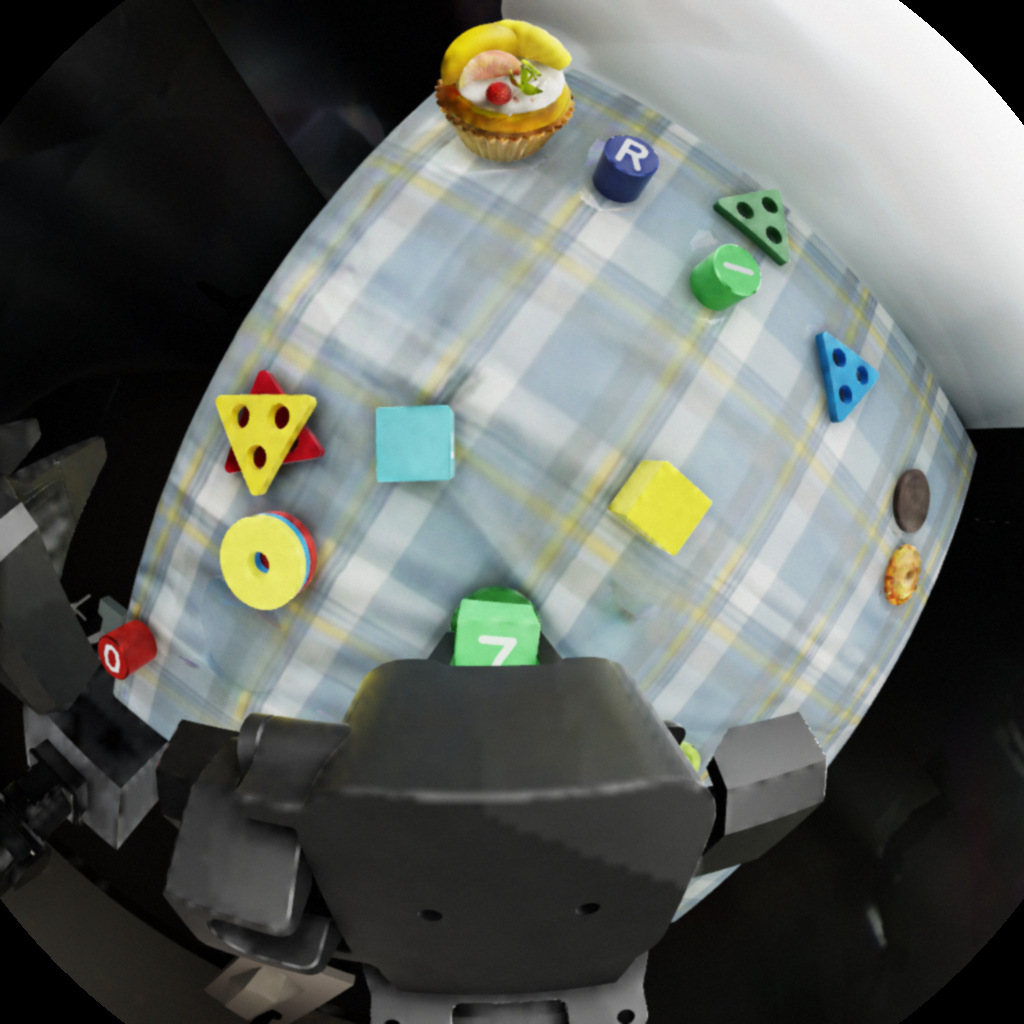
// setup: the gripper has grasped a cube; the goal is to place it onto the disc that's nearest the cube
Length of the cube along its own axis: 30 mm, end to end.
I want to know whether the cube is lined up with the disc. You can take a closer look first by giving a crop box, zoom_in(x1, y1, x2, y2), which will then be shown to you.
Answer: zoom_in(400, 500, 600, 700)
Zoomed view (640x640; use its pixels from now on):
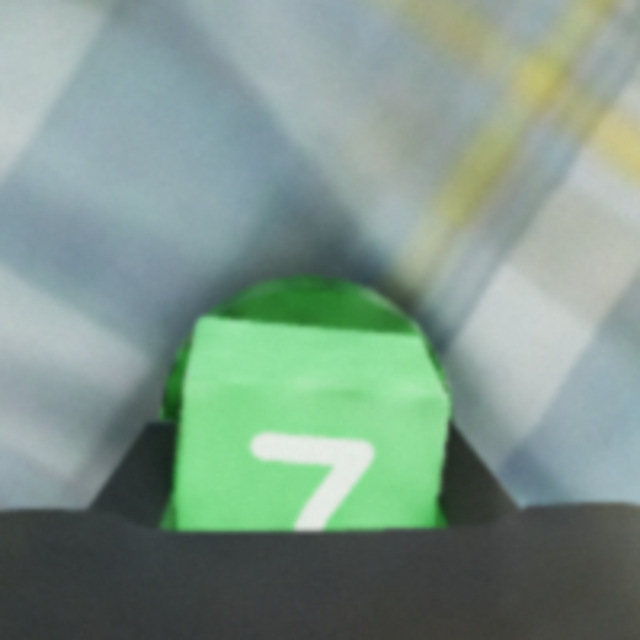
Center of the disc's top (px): (307, 429)
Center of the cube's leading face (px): (299, 432)
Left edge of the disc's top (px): (160, 438)
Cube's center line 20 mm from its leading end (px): (303, 483)
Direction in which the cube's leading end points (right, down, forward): [-0.06, -0.04, 1.00]
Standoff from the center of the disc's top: 20 mm
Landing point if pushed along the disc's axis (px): (296, 379)
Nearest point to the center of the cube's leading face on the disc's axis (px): (312, 485)

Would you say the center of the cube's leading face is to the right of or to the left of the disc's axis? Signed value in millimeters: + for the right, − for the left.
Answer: -1

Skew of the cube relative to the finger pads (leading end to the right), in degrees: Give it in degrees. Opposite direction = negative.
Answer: 0

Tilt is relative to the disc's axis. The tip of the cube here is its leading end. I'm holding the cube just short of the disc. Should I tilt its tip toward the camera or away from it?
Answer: Toward the camera.

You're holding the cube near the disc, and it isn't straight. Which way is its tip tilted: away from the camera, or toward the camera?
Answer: away

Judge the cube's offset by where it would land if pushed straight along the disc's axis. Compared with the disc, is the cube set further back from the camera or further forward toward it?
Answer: Further forward

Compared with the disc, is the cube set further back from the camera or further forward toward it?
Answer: Further forward
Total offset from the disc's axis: 8 mm
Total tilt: 5 deg
